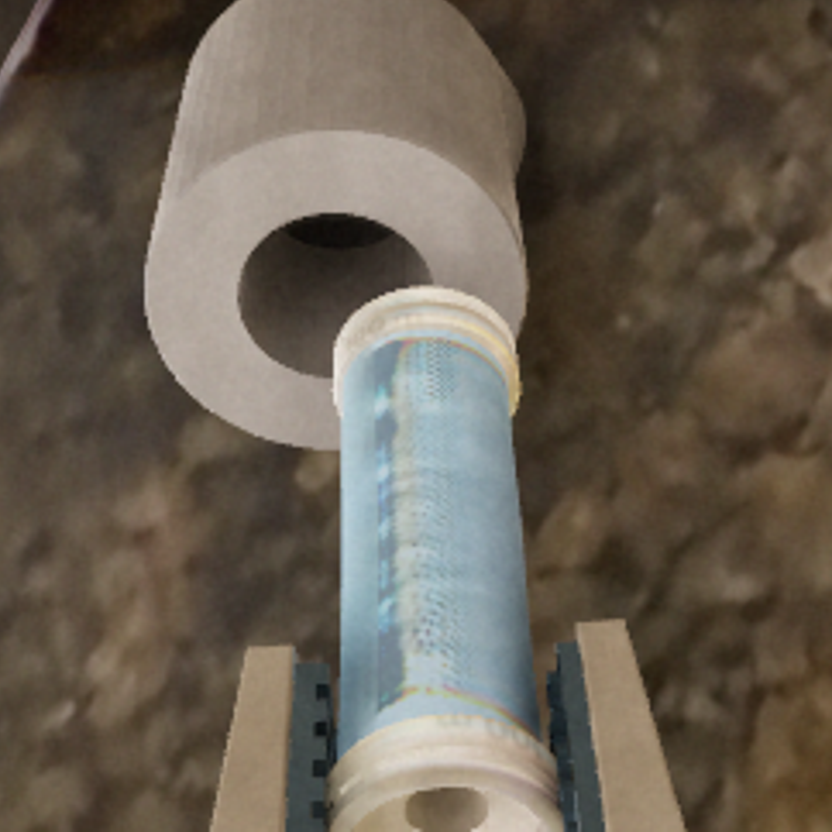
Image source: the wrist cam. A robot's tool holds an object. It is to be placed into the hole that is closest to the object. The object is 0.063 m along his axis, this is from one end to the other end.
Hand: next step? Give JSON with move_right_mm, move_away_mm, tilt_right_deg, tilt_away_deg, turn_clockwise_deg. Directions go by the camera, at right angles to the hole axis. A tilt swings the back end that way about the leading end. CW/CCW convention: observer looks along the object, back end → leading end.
{"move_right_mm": -10.1, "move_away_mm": 0.2, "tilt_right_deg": 0, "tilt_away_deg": -6, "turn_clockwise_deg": 0}
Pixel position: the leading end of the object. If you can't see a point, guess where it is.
(425, 354)
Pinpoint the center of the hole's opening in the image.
(336, 296)
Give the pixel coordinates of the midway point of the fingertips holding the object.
(443, 745)
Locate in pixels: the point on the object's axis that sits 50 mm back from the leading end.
(442, 740)
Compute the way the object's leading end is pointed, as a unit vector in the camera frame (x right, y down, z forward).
[-0.06, -0.50, 0.86]
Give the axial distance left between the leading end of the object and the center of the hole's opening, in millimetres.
12 mm
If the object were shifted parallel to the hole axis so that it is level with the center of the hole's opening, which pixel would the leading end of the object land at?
(422, 294)
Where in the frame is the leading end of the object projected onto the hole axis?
(334, 357)
